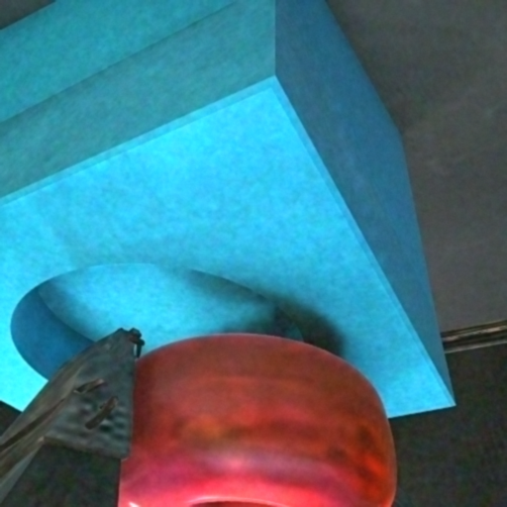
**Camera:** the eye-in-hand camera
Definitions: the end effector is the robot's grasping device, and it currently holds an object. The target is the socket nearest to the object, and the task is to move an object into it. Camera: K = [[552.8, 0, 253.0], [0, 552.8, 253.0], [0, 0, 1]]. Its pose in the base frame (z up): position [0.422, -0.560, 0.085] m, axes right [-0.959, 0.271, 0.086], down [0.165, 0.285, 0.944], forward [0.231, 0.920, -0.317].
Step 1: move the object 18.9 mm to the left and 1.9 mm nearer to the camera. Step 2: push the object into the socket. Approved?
Yes. It's already straight, so go ahead.
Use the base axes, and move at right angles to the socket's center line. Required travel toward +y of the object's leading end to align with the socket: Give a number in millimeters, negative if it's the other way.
-8.4
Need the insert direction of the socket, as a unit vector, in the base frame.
[0.00, 0.39, -0.92]
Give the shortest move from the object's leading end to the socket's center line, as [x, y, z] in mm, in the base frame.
[16.7, -8.4, -3.5]
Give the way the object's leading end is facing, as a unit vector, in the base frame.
[-0.01, 0.41, -0.91]
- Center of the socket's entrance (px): (161, 354)
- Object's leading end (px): (245, 394)
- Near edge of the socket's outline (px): (158, 264)
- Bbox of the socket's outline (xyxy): [10, 263, 305, 416]
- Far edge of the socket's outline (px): (162, 415)
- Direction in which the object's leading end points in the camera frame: [0.04, -0.74, 0.67]
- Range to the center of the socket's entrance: 12.3 cm
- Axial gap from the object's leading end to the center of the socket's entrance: 6.9 mm
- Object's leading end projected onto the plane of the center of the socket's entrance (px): (246, 366)
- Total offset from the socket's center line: 19.0 mm
